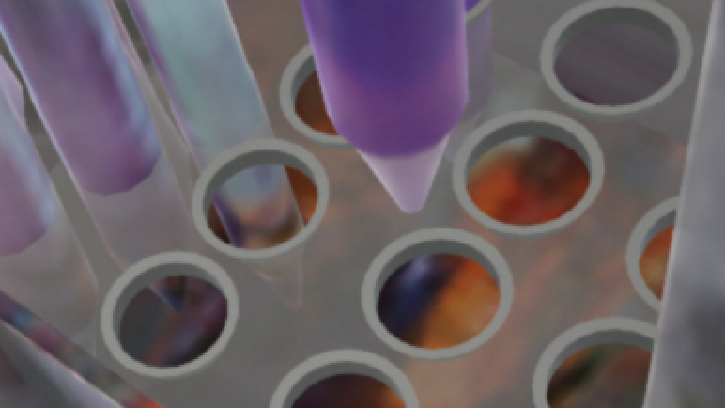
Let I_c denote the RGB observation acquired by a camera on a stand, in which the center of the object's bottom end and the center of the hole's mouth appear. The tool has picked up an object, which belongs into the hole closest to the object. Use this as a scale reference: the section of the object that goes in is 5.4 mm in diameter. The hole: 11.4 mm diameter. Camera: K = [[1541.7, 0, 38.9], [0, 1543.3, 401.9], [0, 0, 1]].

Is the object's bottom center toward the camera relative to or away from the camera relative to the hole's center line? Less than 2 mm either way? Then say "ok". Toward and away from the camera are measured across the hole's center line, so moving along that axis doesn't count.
ok

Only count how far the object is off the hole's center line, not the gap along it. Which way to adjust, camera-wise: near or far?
Far.

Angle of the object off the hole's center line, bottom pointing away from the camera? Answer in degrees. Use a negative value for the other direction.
-1

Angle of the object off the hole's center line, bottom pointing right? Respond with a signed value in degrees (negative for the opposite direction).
0

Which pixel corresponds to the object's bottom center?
(412, 209)

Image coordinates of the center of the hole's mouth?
(436, 292)

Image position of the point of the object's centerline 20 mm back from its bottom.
(392, 62)

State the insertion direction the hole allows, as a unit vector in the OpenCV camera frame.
[0.29, 0.40, 0.87]

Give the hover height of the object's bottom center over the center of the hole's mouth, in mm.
17 mm

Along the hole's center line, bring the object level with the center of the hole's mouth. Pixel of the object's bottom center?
(427, 304)
